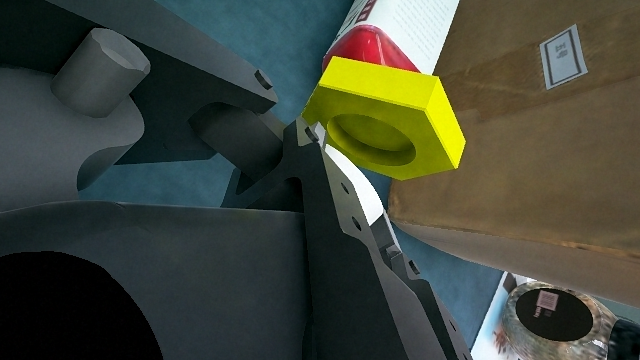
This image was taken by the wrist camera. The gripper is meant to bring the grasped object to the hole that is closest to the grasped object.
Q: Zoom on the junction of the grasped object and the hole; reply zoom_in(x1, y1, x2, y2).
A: zoom_in(280, 50, 460, 230)
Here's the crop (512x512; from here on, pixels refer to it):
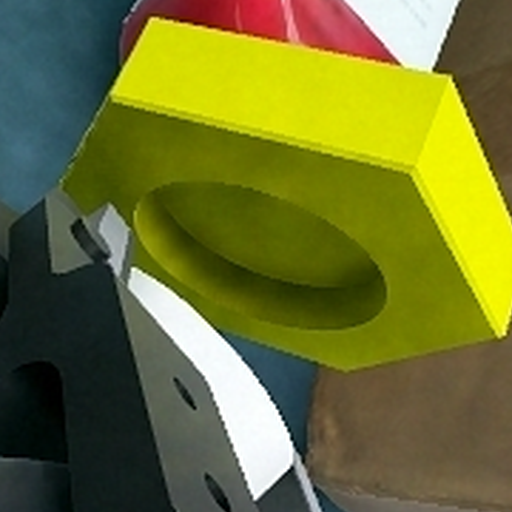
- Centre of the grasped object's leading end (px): (190,369)
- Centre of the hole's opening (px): (253,264)
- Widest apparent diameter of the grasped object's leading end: 274 px
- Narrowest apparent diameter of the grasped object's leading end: 76 px
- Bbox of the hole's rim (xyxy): [134, 181, 386, 330]
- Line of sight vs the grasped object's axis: 74°
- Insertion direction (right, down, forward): [0.41, -0.88, 0.25]
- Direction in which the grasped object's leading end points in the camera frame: [0.73, -0.65, 0.20]
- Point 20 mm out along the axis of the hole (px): (206,374)
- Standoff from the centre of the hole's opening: 20.6 mm
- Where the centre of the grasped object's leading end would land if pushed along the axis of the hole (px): (239,256)

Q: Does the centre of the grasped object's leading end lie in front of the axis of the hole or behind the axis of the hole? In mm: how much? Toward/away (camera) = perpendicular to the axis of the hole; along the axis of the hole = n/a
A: In front, 0.8 mm

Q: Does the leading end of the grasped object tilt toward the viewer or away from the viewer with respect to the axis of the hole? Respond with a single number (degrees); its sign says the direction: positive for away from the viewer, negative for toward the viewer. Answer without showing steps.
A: +1

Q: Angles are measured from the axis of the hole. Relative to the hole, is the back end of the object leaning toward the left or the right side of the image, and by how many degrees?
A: Toward the left side, 23 degrees
